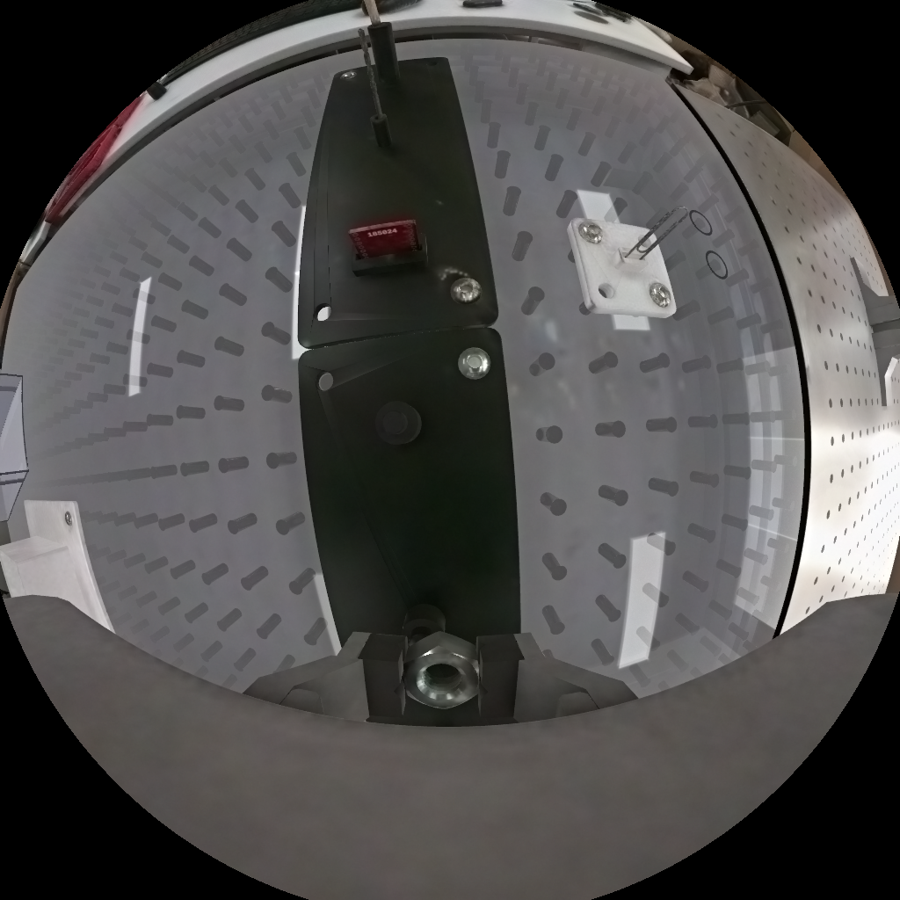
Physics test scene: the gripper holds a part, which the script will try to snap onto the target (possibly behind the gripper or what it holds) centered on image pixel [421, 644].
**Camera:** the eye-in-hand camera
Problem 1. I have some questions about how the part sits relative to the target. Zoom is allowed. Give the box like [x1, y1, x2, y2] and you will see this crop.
[380, 590, 490, 700]
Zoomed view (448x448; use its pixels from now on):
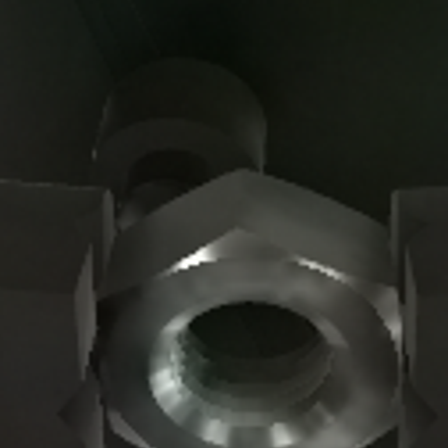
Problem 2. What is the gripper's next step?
Swing the part's tail end 8° to the far side, pivoting on its leading end. Move the part 7 mm left and 4 mm to the far side. Then guide it straight on.
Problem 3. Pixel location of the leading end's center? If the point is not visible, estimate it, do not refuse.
(254, 293)
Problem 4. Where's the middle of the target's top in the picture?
(169, 224)
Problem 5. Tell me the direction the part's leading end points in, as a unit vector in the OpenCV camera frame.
[0.00, 0.09, 1.00]
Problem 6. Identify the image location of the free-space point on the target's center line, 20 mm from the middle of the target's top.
(144, 392)
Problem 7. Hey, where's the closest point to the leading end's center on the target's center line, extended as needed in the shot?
(153, 328)
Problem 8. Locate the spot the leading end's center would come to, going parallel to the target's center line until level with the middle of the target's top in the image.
(259, 190)
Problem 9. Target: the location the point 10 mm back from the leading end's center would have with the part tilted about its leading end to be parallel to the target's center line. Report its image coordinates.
(249, 389)
